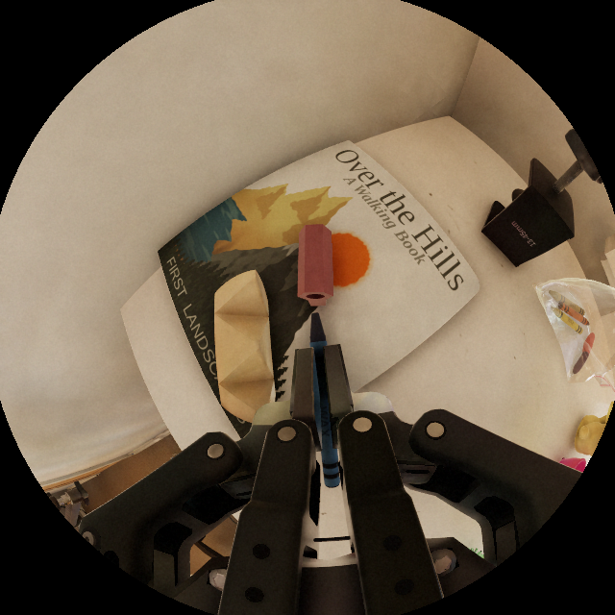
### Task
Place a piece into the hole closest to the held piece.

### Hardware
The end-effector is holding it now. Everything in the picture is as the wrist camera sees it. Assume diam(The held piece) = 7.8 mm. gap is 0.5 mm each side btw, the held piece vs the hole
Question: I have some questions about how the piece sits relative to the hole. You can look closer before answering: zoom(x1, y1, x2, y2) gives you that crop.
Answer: zoom(280, 270, 390, 380)
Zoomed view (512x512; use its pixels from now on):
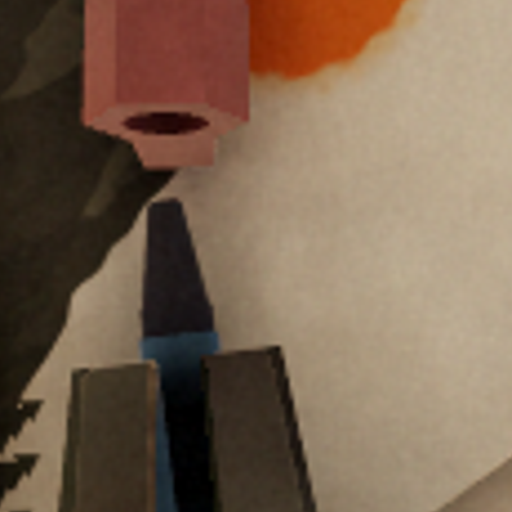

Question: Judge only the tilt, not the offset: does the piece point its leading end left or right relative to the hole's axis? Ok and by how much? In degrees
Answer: left, 6°

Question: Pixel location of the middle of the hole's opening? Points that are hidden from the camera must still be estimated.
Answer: (165, 123)

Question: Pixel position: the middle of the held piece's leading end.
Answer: (164, 201)

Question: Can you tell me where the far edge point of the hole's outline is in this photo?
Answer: (165, 134)

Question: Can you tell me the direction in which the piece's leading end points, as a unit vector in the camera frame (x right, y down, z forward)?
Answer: [-0.10, -0.98, 0.19]

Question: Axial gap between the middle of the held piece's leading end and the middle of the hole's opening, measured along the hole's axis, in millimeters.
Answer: 8 mm

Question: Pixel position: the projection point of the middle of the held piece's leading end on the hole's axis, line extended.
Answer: (165, 204)

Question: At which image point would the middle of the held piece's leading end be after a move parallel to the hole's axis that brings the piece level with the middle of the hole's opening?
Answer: (164, 119)

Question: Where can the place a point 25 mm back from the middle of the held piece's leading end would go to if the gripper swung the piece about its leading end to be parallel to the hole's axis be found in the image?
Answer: (162, 462)
